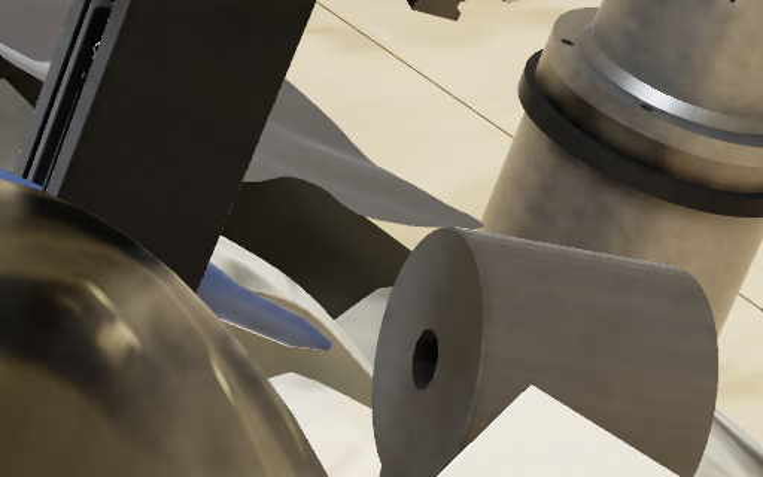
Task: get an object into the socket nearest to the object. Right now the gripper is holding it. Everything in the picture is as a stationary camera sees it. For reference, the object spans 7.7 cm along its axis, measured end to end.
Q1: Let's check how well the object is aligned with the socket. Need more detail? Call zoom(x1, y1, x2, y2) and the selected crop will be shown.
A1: zoom(150, 97, 530, 477)
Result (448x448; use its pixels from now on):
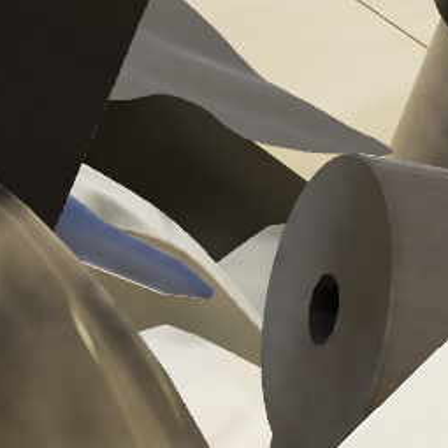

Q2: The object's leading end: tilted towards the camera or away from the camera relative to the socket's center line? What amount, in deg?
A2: away, 7 deg

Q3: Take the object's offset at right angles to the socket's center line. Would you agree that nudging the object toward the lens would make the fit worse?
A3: Yes

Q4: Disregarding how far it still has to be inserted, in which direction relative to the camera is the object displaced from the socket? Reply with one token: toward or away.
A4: toward
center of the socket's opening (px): (323, 309)
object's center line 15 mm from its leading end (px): (127, 257)
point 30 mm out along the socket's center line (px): (143, 280)
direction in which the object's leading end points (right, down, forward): [0.80, 0.38, 0.46]
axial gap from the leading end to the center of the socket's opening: 21.6 mm
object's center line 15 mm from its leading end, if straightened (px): (117, 278)
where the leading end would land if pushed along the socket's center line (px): (339, 314)
